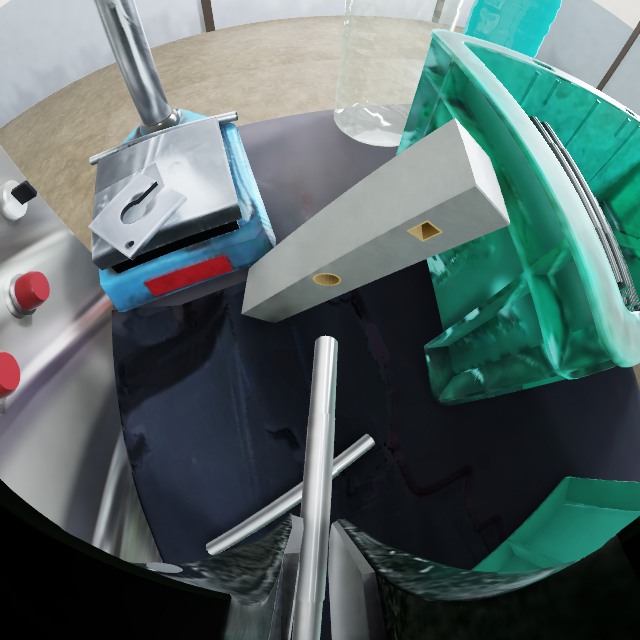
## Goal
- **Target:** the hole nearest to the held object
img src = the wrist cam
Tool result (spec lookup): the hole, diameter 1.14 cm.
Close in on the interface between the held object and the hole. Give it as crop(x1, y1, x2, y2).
crop(240, 250, 420, 430)
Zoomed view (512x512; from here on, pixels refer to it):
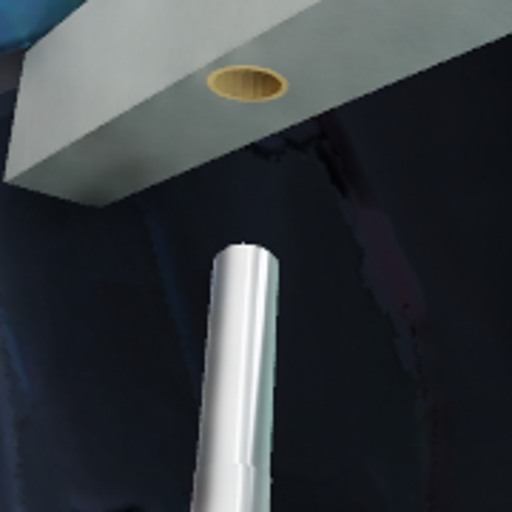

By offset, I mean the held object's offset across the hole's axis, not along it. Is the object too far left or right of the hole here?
right

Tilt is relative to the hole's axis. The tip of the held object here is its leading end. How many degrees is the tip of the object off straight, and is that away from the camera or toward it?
18°, away from the camera
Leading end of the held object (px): (246, 259)
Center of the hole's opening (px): (247, 84)
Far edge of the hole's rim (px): (246, 98)
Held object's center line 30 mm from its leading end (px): (234, 441)
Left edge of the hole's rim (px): (213, 82)
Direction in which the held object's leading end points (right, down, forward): [0.06, -0.81, 0.59]
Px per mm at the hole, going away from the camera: 2.6
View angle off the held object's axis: 58 degrees
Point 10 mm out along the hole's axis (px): (243, 139)
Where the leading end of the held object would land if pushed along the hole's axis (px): (258, 78)
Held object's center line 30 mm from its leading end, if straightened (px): (232, 454)
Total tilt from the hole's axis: 18 degrees
